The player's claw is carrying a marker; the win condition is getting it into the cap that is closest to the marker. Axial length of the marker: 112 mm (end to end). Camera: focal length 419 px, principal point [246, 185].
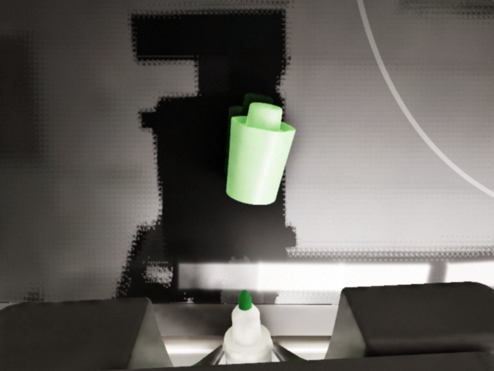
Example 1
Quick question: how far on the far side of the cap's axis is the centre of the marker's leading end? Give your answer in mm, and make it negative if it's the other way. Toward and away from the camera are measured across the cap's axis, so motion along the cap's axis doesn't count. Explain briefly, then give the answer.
Leading end at [244, 291], cap at [250, 194]
Gap along the axis ≈ 30.6 mm
Pushed straight in, it lands at [260, 204]
Its miss has a component of 7.7 px closer to the camera
Scale that way ≈ 1.18 px/mm
Offset = 7.7 / 1.18 = 6.5 mm
So: -6.5
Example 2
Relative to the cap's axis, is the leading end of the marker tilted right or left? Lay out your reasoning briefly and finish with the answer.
Leading end at [244, 291]
20 mm back along its center line: [247, 339]
If it were straight, that would be at [234, 341]
The difference has a component of 12.0 px right
At about 2.95 px/mm, that's 12.0 / 2.95 = 4.1 mm
Its back end leans asin(4.1 / 20) = 12° that way, so its leading end points left
So: Left
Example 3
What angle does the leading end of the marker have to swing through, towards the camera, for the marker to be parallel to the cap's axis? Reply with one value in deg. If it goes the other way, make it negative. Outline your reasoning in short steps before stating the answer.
Leading end at [244, 291]
20 mm back along its center line: [247, 339]
If it were straight, that would be at [234, 341]
The difference has a component of 3.2 px farther from the camera
At about 2.0 px/mm, that's 3.2 / 2.0 = 1.6 mm
Its back end leans asin(1.6 / 20) = 5° that way, so its leading end points closer to the camera
So: -5
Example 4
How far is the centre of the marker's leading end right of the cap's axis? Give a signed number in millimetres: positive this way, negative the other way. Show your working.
Leading end at [244, 291], cap at [250, 194]
Gap along the axis ≈ 30.6 mm
Pushed straight in, it lands at [260, 204]
Its miss has a component of 10.9 px right
Scale that way ≈ 3.28 px/mm
Offset = 10.9 / 3.28 = 3.3 mm
So: 3.3
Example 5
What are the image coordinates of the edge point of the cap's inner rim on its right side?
[273, 198]
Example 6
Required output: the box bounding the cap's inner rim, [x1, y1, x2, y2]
[228, 186, 273, 203]
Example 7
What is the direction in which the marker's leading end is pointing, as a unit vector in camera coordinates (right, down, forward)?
[-0.05, -0.92, -0.39]
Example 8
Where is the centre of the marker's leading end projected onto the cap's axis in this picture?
[236, 278]
